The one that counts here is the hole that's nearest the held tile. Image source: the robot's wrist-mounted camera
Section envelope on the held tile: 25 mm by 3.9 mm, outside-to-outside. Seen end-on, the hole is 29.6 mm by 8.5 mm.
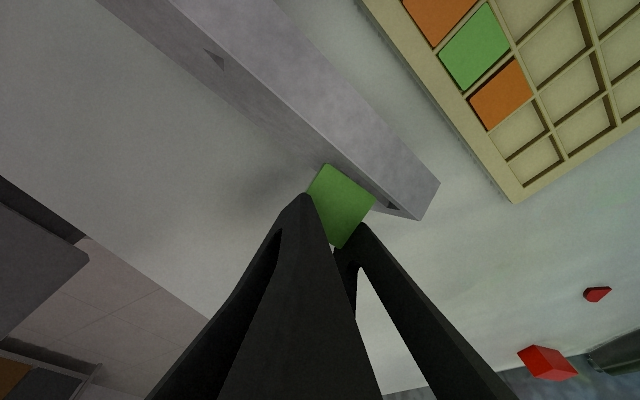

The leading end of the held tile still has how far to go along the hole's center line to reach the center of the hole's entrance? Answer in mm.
1.9 mm

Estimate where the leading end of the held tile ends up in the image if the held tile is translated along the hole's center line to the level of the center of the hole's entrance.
(354, 176)

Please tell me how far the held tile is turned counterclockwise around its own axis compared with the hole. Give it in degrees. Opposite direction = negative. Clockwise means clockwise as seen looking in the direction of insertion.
7

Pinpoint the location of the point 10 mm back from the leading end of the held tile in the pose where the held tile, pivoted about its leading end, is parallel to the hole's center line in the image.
(338, 202)

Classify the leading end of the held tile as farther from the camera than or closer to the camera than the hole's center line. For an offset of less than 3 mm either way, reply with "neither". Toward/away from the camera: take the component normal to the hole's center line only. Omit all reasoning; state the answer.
closer

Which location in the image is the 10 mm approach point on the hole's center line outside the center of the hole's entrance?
(358, 211)

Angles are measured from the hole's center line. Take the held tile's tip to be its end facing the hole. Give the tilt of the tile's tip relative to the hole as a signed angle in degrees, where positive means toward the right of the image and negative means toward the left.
+4°

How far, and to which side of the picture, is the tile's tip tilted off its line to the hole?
4° to the right

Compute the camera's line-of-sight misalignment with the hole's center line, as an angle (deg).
72

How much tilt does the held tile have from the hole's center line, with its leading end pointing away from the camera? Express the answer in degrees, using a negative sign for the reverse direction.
-13

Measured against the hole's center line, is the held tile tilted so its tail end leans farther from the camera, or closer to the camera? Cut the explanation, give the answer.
farther

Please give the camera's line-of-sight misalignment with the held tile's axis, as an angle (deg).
85

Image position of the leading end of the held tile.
(351, 180)

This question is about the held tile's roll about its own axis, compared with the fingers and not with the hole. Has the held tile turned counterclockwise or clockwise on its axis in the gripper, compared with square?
counterclockwise

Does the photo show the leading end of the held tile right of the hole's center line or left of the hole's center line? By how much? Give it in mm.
8.3 mm left

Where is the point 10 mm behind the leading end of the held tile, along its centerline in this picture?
(336, 202)

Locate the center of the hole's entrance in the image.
(370, 190)
